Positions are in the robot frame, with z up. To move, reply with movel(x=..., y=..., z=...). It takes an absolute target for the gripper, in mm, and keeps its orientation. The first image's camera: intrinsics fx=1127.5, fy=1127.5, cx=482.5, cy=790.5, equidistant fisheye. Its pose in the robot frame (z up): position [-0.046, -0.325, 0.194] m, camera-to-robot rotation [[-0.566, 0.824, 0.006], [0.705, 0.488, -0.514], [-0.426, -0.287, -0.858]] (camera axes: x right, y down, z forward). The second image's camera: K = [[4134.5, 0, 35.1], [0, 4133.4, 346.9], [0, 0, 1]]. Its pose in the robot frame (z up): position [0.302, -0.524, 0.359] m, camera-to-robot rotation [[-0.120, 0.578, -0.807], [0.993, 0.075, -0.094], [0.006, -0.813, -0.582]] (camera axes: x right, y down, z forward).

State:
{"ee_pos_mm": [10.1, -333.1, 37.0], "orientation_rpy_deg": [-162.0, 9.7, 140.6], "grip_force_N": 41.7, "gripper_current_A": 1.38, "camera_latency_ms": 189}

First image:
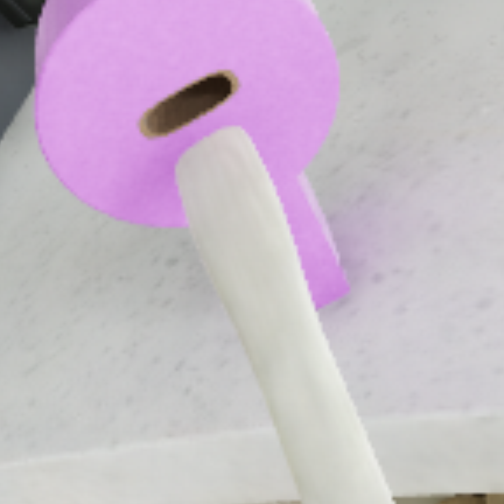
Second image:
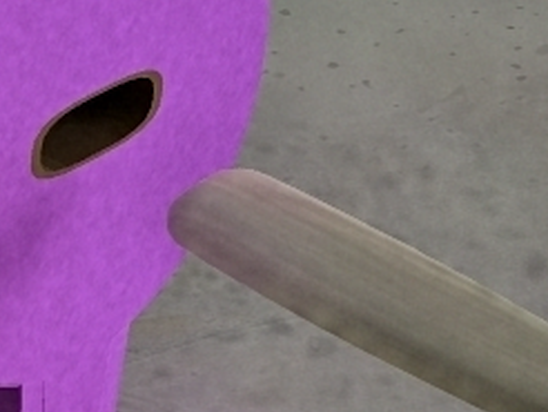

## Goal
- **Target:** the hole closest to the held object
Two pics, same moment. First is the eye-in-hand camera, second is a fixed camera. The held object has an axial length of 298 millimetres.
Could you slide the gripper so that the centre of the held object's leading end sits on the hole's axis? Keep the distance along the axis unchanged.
movel(x=10.5, y=-333.4, z=41.4)
